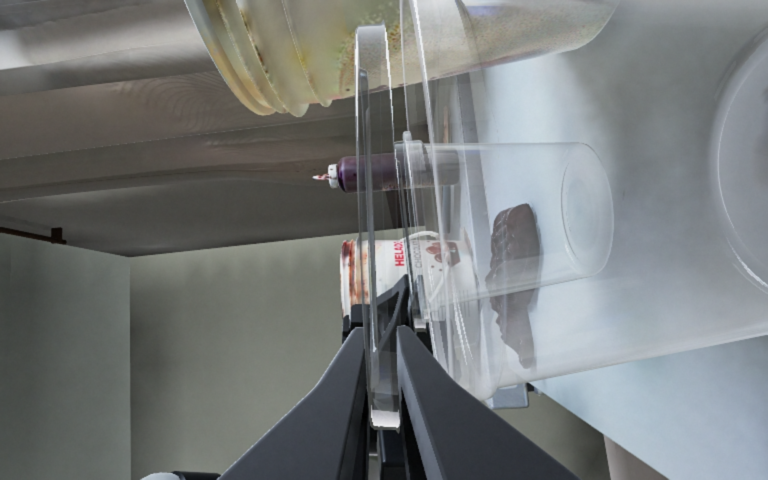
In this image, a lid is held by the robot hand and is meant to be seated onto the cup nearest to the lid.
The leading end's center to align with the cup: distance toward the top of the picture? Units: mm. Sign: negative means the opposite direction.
6.2
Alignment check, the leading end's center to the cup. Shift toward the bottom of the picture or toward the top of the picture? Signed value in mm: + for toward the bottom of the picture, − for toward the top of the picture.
-6.2
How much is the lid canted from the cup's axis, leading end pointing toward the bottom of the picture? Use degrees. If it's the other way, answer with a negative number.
4.1
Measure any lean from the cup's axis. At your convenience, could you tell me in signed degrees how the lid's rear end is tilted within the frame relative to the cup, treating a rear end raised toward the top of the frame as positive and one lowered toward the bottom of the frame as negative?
+4.1°
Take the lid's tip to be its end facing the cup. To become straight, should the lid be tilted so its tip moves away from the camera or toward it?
It should be tilted so its tip moves toward the camera.
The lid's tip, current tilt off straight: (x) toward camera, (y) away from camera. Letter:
y
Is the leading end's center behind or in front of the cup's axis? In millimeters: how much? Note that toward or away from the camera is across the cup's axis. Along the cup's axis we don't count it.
Can't tell exactly from this view: probably between 16.0 mm behind and 38.0 mm behind. A closer look or another angle would help.
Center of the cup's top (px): (421, 205)
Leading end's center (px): (388, 228)
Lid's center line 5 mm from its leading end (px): (373, 229)
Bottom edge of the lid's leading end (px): (394, 413)
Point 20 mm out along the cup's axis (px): (352, 212)
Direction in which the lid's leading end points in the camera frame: [1.00, -0.04, 0.02]
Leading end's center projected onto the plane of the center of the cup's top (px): (420, 225)
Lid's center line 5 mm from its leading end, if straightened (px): (373, 230)
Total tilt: 5.4°
